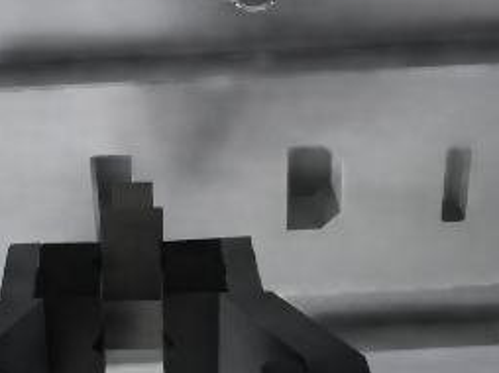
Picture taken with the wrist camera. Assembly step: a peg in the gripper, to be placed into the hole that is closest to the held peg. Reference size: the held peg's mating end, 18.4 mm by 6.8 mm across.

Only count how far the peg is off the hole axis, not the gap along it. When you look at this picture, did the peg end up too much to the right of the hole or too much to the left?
right
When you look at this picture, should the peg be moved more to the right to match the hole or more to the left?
left
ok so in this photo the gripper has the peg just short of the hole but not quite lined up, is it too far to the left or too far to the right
too far to the right
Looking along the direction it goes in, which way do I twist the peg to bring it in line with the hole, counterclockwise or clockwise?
Twist it 2° counterclockwise.
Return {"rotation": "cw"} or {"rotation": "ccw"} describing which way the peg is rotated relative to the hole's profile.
{"rotation": "cw"}
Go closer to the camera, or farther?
Farther.
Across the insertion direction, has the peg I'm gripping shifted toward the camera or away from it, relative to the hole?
It has shifted toward the camera.
